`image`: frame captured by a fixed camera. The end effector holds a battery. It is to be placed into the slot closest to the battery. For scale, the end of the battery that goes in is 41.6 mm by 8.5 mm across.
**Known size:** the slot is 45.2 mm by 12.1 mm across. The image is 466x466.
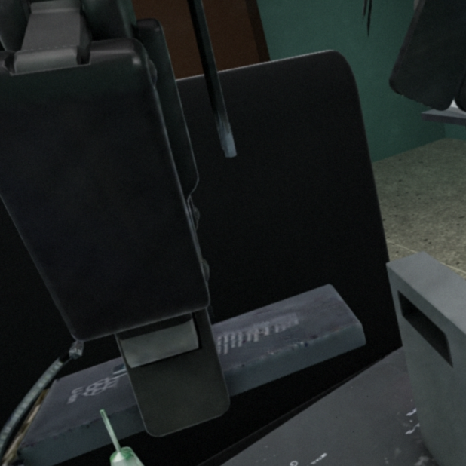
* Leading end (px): (348, 309)
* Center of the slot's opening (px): (422, 324)
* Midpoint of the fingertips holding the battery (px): (187, 381)
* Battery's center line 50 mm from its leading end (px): (198, 364)
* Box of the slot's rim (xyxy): [398, 290, 450, 364]
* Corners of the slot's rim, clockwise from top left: (398, 290), (445, 334), (450, 364), (403, 316)
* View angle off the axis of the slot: 74.1 degrees
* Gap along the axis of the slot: 26.9 mm
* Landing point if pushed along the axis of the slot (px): (419, 285)
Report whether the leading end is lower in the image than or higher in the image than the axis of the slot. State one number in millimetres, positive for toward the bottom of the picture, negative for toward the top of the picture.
-13.8
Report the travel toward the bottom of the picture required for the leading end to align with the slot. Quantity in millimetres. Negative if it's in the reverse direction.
+13.8
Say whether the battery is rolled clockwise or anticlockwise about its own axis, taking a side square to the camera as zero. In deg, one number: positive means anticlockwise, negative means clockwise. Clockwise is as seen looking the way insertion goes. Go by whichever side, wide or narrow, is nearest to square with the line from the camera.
-23.8
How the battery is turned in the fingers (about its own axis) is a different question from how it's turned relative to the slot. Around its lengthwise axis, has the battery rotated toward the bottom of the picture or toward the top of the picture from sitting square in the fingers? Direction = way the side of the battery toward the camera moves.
Up
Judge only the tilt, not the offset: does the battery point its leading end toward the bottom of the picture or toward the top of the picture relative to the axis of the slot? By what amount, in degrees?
Up, 0.5 degrees
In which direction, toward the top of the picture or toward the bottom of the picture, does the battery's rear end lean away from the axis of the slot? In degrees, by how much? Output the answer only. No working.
Down, 0.5 degrees
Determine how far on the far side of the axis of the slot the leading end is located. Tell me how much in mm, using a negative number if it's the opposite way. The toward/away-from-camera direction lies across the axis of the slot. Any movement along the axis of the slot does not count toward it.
-13.3
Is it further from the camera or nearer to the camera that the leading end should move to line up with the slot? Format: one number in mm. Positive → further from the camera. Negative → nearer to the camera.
+13.3
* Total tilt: 0.6 degrees
